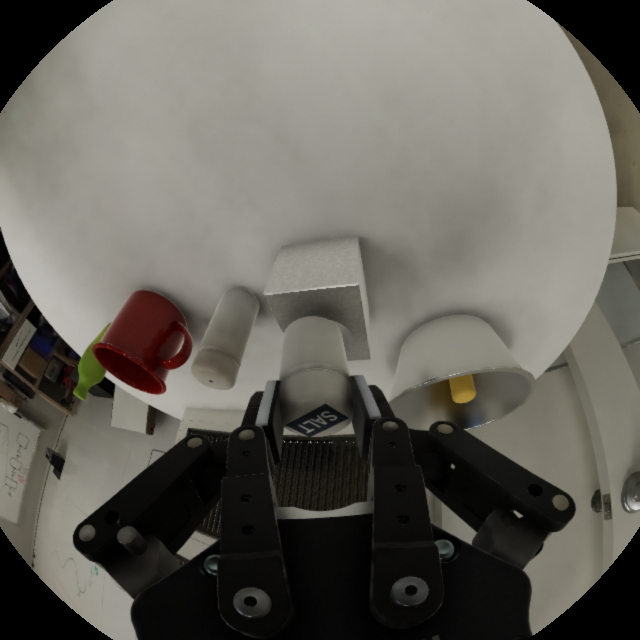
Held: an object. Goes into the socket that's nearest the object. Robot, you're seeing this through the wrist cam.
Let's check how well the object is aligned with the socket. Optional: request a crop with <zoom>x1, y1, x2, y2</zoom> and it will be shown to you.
<zoom>180, 230, 400, 450</zoom>
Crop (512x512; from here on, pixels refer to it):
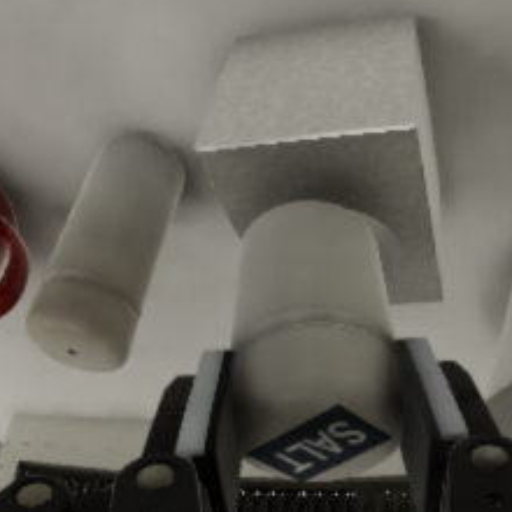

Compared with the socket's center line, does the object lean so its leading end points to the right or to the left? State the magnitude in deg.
left, 7°

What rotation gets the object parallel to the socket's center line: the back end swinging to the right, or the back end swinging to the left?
left

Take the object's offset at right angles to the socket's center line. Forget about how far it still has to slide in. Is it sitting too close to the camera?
Yes

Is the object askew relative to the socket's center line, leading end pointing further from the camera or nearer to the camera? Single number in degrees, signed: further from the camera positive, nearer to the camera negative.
14

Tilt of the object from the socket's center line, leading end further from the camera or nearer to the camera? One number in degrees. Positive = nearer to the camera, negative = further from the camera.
-14

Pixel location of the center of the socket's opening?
(334, 250)

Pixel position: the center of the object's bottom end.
(307, 253)

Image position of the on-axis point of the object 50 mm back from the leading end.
(315, 405)

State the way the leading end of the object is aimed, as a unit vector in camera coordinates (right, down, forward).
[-0.05, -0.58, 0.81]

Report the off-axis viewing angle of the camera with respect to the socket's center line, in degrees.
53°

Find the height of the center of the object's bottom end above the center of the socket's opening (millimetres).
13 mm

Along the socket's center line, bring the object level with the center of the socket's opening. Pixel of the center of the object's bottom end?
(313, 215)

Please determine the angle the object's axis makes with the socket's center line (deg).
16°
